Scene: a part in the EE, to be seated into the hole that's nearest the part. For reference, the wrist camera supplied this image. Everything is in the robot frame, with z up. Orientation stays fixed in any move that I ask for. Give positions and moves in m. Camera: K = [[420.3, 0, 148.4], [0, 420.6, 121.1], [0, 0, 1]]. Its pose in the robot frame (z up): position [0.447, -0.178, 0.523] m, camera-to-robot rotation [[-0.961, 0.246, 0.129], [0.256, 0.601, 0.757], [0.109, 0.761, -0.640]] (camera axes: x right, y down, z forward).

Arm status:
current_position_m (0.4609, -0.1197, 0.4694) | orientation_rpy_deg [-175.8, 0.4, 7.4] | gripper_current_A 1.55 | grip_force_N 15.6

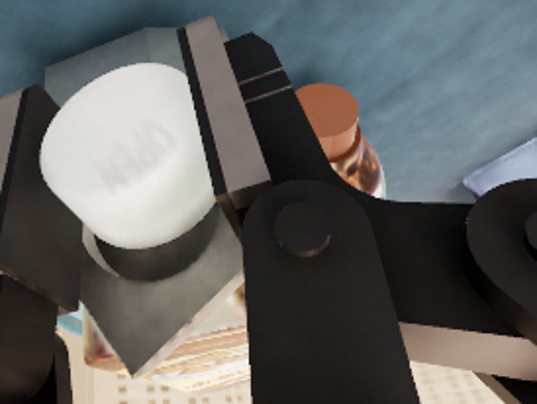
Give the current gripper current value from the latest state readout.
1.55 A
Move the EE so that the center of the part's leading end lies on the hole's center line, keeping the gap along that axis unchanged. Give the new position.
(0.4649, -0.1192, 0.4716)
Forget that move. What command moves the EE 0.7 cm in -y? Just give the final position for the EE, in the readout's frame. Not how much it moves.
(0.4609, -0.1267, 0.4694)
